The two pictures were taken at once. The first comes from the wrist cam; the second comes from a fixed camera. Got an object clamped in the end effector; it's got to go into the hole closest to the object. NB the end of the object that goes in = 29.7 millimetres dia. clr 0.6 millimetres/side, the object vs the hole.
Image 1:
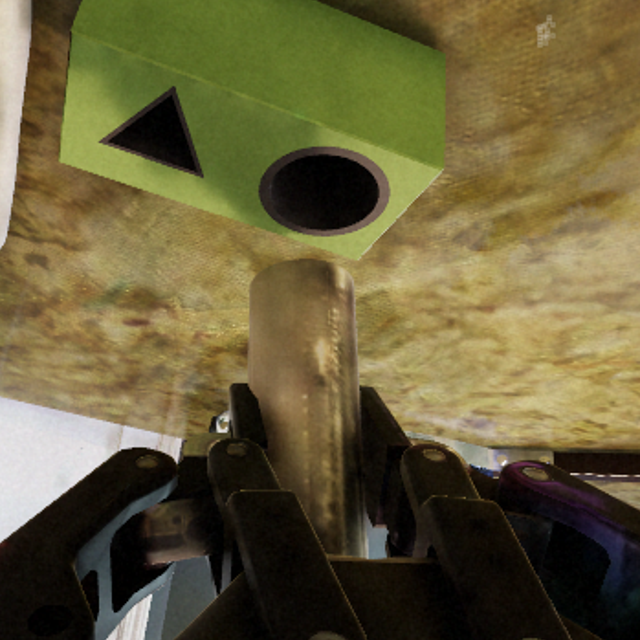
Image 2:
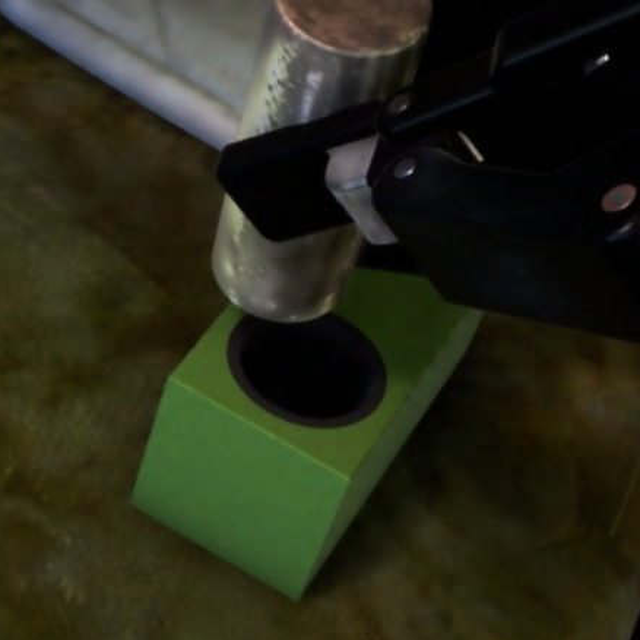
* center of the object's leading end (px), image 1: [301, 285]
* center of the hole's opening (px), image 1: [322, 195]
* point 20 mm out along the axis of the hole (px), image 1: [316, 252]
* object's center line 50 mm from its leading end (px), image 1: [304, 453]
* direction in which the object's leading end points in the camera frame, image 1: [0.04, -0.93, 0.37]
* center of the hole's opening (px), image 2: [307, 364]
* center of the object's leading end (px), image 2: [280, 268]
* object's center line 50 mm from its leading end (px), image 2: [323, 106]
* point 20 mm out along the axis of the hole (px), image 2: [330, 302]
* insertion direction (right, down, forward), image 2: [-0.22, 0.64, 0.74]
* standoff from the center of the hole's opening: 23.0 mm
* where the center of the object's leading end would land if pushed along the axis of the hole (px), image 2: [254, 340]
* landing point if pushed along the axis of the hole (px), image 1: [308, 222]

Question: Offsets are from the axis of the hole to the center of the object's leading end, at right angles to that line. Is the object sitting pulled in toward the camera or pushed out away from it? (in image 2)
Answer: Pushed out away from the camera, 1.3 mm.

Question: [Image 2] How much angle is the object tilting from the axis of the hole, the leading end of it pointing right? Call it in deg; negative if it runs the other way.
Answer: +3

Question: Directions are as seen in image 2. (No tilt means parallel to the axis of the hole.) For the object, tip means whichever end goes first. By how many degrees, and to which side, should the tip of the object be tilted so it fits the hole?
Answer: 3° to the left

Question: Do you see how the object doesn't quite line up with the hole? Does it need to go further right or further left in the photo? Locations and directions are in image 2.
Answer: It needs to go further right.

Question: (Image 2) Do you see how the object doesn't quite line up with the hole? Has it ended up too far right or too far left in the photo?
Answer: It's ended up too far left.

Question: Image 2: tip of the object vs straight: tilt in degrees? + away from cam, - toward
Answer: +8°

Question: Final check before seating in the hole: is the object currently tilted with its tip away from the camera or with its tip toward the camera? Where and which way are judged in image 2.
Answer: It is tilted with its tip 8° away from the camera.

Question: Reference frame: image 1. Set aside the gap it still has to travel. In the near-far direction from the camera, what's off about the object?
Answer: It's too far from the camera.

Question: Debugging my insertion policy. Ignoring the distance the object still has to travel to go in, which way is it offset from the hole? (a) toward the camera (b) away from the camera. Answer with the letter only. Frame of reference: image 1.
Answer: b
